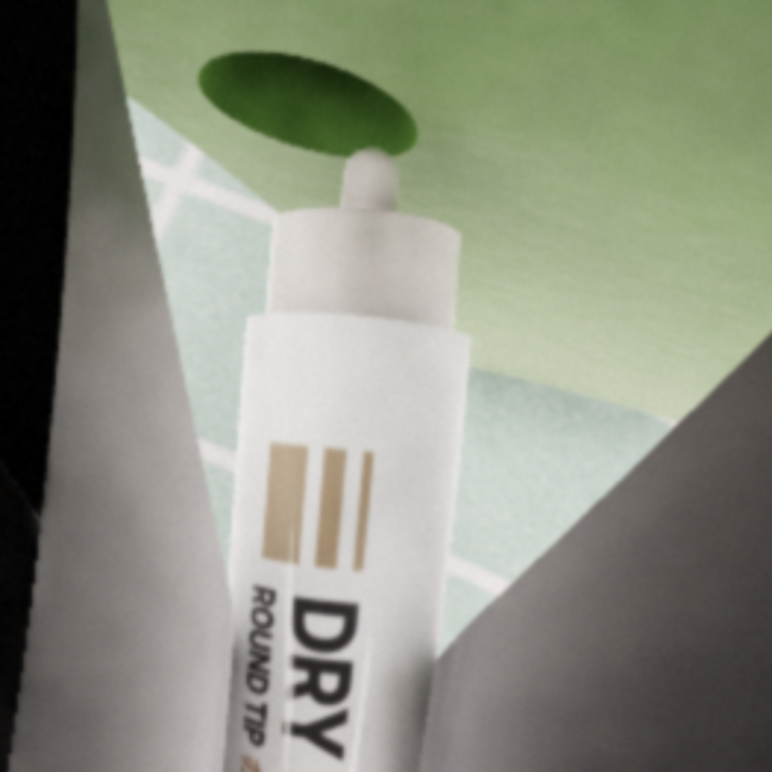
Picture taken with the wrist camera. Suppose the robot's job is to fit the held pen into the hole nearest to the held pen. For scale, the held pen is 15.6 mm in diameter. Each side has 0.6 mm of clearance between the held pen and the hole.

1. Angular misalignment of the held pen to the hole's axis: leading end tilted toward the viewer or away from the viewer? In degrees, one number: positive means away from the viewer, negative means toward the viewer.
-5
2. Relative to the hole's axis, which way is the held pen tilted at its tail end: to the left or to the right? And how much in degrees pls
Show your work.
Leading end at [373, 148]
30 mm back along its center line: [339, 560]
If it were straight, that would be at [249, 549]
The difference has a component of 92.6 px to the right
At about 14.24 px/mm, that's 92.6 / 14.24 = 6.5 mm
Its tail end leans asin(6.5 / 30) = 13° that way, so its leading end points to the left
So: 13 deg right
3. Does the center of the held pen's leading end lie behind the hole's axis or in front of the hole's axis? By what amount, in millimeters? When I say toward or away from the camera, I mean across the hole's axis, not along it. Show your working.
Leading end at [373, 148], hole at [307, 108]
Gap along the axis ≈ 2.7 mm
Pushed straight in, it lands at [383, 116]
Its miss has a component of 15.0 px toward the viewer
Scale that way ≈ 5.41 px/mm
Offset = 15.0 / 5.41 = 2.8 mm
So: 2.8 mm in front
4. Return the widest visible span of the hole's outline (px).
229
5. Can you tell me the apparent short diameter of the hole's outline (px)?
88
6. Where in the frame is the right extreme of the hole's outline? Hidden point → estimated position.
[415, 143]
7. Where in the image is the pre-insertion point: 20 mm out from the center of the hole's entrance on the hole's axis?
[226, 354]
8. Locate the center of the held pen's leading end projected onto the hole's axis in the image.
[296, 139]
